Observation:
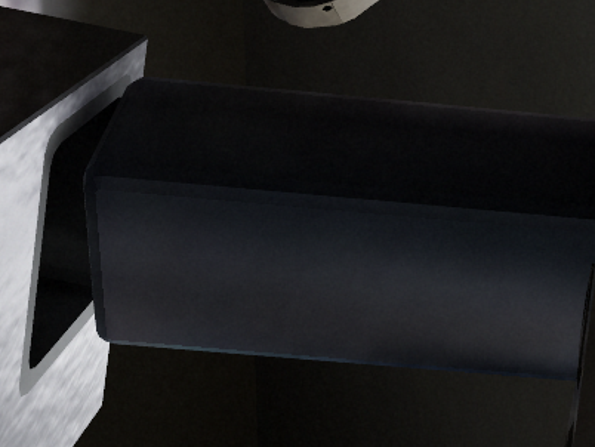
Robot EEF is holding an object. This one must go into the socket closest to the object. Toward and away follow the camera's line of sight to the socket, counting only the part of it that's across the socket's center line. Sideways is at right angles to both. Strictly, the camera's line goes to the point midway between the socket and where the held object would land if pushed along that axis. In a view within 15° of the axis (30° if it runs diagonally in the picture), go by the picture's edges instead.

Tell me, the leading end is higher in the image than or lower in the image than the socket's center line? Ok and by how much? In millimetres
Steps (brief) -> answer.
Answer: Leading end at [109, 206], socket at [78, 226]
Gap along the axis ≈ 4.9 mm
Pushed straight in, it lands at [83, 201]
Its miss has a component of 26.1 px toward the top of the picture
Scale that way ≈ 5.91 px/mm
Offset = 26.1 / 5.91 = 4.4 mm
Final answer: Higher, 4.4 mm
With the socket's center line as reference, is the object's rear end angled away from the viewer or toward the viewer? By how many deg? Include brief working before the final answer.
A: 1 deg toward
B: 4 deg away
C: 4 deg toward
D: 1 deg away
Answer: If it were straight, the object would be seen about 71° from end-on
It's seen about 75° from end-on
Its rear end leans 75 - 71 = 4° away from the viewer, so its leading end points toward the viewer
Final answer: B
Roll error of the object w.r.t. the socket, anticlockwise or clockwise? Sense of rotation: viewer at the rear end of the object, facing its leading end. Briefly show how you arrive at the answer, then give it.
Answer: Across its leading end, its midline runs from [84, 263] to [132, 156]
Matched to the socket, that would run from [84, 243] to [131, 174]
So it's rolled about 18° anticlockwise
Final answer: Anticlockwise
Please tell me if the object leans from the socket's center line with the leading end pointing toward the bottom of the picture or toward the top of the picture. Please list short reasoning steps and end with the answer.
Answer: Leading end at [109, 206]
50 mm back along its center line: [385, 230]
If it were straight, that would be at [379, 263]
The difference has a component of 33.6 px toward the top of the picture
At about 5.84 px/mm, that's 33.6 / 5.84 = 5.8 mm
Its rear end leans asin(5.8 / 50) = 7° that way, so its leading end points toward the bottom of the picture
Final answer: Down
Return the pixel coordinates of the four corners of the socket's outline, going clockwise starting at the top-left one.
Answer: [52, 149], [125, 91], [101, 290], [26, 377]
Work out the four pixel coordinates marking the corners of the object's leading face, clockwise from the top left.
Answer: [127, 74], [136, 231], [91, 342], [76, 175]
